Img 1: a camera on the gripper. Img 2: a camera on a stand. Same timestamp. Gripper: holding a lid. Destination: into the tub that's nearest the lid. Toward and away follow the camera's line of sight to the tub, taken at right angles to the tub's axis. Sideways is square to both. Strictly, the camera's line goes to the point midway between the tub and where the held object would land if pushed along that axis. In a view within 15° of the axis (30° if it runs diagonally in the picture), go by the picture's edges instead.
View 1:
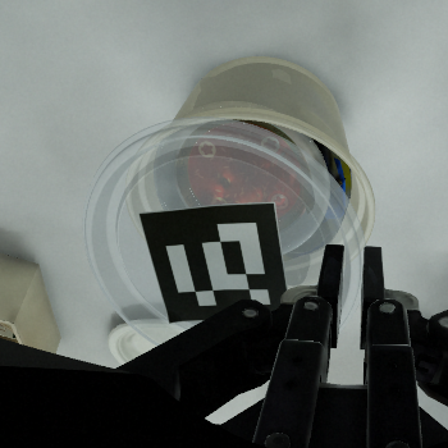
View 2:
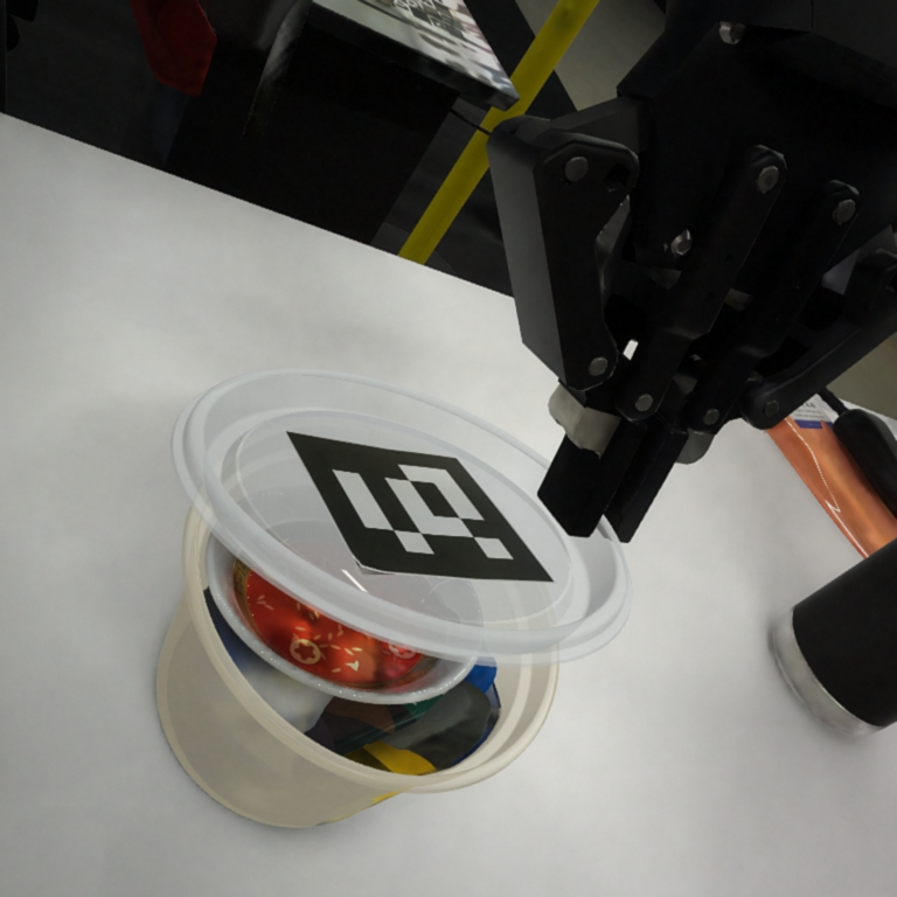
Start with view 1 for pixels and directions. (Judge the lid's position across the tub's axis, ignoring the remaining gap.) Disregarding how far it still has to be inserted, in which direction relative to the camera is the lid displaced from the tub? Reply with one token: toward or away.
toward
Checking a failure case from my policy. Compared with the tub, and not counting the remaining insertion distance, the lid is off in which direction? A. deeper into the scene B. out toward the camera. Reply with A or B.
B
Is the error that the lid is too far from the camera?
No
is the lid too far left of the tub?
yes
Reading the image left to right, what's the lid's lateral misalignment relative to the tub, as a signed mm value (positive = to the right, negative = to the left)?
-9.0 mm
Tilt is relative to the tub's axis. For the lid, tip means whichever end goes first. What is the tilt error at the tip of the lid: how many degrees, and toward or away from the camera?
18° away from the camera
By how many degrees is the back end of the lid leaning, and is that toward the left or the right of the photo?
8°, toward the left.
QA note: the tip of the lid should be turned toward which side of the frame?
Left
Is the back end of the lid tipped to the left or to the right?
left
